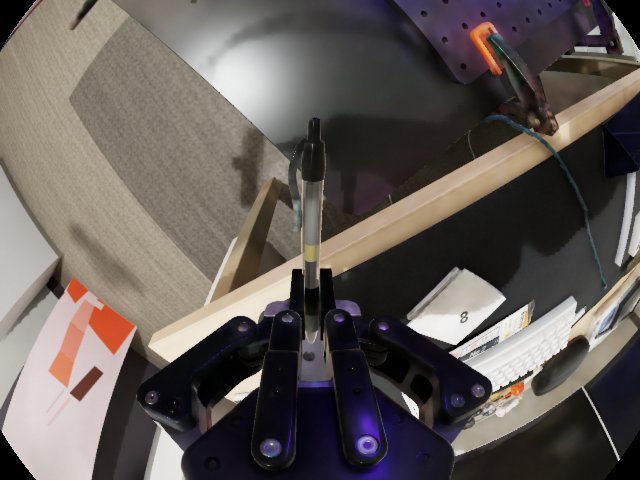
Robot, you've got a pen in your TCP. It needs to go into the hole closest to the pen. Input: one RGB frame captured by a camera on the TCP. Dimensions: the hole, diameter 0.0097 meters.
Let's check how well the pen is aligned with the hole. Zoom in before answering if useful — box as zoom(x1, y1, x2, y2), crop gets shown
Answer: zoom(260, 310, 360, 410)
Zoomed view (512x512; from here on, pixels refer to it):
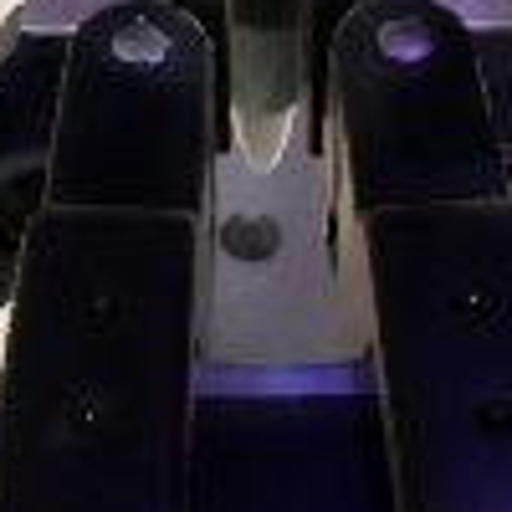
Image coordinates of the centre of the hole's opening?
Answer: (250, 236)
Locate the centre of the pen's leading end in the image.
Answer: (262, 162)
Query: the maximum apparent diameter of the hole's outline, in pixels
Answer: 64 px
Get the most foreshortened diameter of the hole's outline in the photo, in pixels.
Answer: 52 px
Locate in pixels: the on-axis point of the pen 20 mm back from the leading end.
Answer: (262, 71)
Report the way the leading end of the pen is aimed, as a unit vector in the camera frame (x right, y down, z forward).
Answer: [-0.03, 0.86, 0.51]
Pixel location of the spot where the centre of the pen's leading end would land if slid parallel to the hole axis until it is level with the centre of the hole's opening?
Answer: (264, 247)
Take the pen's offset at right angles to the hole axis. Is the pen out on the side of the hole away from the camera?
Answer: No
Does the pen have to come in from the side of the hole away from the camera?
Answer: No
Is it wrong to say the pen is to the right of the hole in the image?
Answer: No
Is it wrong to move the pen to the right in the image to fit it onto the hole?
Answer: Yes
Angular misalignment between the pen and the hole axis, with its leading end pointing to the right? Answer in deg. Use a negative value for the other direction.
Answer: -1.0
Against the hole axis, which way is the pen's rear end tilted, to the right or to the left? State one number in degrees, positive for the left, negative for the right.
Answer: -1.0
